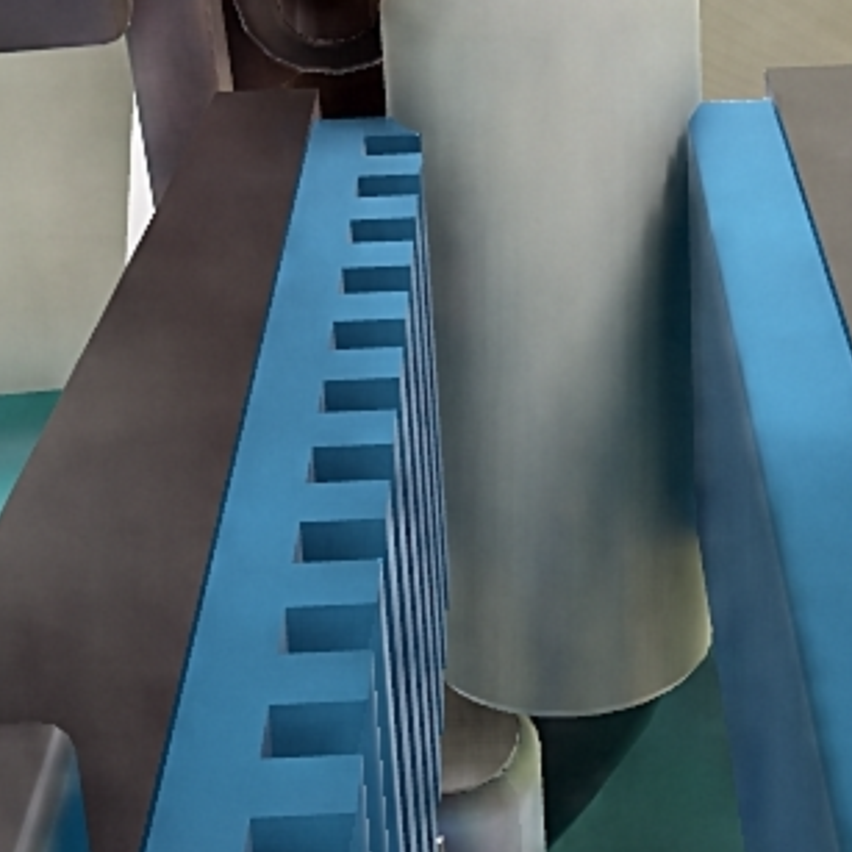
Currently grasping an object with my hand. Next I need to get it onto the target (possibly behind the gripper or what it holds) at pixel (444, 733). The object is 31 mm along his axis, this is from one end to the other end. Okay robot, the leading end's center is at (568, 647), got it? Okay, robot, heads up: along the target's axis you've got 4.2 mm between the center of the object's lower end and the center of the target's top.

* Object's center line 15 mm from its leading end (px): (552, 281)
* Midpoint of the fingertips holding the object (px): (552, 309)
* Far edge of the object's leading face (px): (560, 580)
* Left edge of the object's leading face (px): (424, 657)
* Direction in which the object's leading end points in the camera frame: [0.03, 0.93, 0.38]
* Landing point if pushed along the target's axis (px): (571, 721)

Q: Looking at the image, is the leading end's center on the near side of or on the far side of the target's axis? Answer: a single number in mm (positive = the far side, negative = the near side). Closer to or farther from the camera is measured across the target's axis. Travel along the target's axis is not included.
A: 0.1

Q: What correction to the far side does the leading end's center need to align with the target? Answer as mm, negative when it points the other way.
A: -0.1

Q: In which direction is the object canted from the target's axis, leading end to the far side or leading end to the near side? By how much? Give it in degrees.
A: 17° to the near side

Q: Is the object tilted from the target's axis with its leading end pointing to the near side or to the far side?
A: Near side
